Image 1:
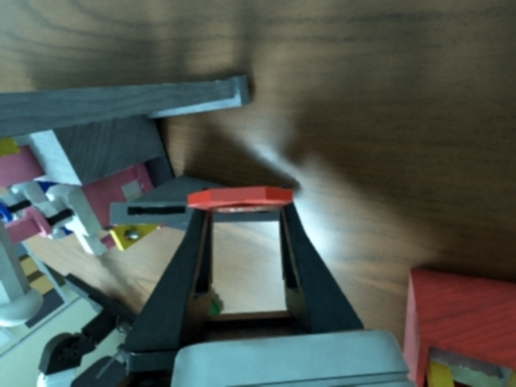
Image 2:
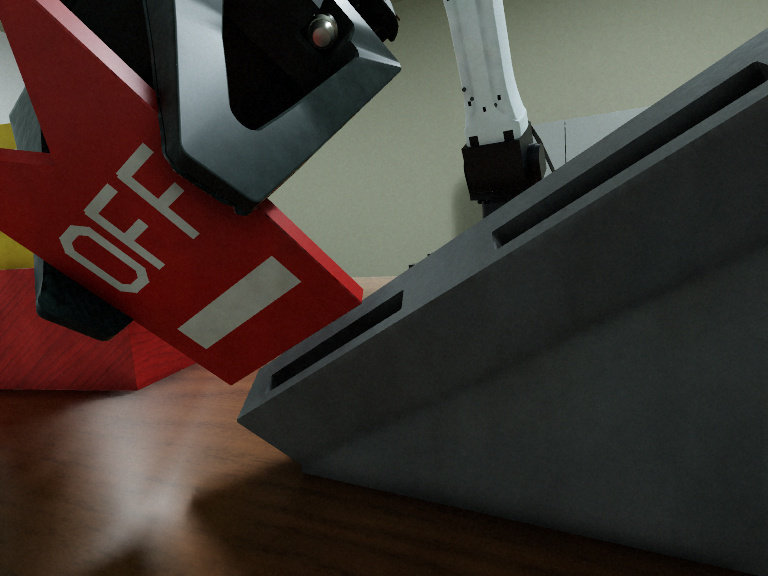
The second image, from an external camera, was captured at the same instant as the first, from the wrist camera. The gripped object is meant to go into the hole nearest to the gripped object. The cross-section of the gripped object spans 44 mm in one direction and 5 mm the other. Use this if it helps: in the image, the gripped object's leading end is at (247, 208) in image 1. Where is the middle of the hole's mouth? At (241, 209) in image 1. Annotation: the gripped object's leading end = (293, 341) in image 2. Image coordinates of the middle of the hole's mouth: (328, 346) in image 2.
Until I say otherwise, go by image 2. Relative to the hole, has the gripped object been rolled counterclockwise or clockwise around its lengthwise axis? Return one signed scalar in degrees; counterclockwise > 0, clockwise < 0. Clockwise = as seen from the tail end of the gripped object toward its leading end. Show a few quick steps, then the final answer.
Across its leading end, its midline runs from (234, 378) to (363, 296)
Matched to the hole, that would run from (234, 377) to (363, 298)
So it's rolled about 2° counterclockwise
Answer: 2

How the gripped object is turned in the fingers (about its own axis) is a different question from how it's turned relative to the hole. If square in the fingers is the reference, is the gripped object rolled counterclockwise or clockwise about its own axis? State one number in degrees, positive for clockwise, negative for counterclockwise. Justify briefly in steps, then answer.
Across its leading end, its midline runs from (234, 378) to (363, 296)
Square in the fingers, that would run from (234, 378) to (363, 297)
So it's rolled about 1° counterclockwise
Answer: -1

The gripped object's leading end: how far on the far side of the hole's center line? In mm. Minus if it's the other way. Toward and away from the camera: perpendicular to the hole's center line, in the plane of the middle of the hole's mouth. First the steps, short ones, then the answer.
Leading end at (293, 341), hole at (328, 346)
Gap along the axis ≈ 6.4 mm
Pushed straight in, it lands at (312, 357)
Its miss has a component of 5.1 px farther from the camera
Scale that way ≈ 1.57 px/mm
Offset = 5.1 / 1.57 = 3.2 mm
Answer: 3.2

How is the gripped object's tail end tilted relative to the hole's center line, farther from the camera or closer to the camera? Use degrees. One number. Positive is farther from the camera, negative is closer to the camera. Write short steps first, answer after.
If it were straight, the gripped object would be seen about 72° from end-on
It's seen about 68° from end-on
Its tail end leans 72 - 68 = 4° closer to the camera, so its leading end points farther from the camera
Answer: -4

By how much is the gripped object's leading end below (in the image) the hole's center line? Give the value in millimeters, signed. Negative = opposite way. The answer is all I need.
4.3

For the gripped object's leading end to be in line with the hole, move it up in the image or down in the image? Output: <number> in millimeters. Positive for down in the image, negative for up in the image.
-4.3
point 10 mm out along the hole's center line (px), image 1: (241, 209)
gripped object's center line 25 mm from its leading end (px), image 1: (246, 206)
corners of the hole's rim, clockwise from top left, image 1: (213, 205), (269, 204), (269, 212), (213, 213)
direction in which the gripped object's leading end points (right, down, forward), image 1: [-0.01, 0.12, 0.99]
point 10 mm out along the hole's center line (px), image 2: (297, 320)
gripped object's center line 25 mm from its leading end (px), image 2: (205, 272)
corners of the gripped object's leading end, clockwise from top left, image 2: (237, 371), (364, 289), (362, 304), (230, 386)
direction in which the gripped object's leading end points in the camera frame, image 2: [0.64, 0.63, 0.45]
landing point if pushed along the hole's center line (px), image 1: (247, 208)

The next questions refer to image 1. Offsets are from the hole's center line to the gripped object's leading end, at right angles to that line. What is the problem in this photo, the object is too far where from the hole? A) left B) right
B

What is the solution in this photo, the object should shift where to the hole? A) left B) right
A

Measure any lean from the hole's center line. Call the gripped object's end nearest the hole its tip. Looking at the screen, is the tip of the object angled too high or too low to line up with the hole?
Too low

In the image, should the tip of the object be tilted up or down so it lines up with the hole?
up
